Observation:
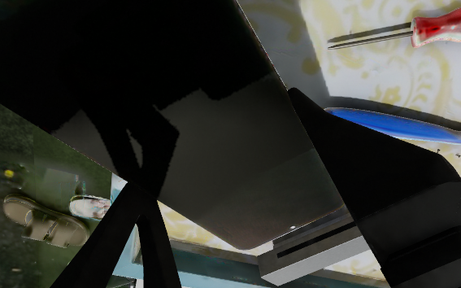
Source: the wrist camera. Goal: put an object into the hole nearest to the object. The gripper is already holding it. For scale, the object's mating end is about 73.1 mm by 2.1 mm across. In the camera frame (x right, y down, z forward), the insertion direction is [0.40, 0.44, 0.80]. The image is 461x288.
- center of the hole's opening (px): x=325, y=235
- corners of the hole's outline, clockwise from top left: x=276, y=253, x=376, y=211, x=379, y=216, x=277, y=258
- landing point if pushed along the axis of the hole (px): x=312, y=244
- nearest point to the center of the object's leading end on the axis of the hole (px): x=309, y=218
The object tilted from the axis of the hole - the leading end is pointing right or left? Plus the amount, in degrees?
0.3° left
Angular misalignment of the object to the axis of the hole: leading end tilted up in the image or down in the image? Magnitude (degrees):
1.3° down
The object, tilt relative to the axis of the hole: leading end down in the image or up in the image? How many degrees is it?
1.3° down
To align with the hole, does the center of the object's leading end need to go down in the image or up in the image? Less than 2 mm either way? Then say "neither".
up
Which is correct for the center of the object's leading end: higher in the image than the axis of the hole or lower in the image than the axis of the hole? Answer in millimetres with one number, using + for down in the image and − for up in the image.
5
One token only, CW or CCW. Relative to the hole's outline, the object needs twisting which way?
CW
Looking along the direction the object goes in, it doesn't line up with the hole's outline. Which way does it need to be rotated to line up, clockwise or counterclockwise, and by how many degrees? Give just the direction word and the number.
clockwise 1.7
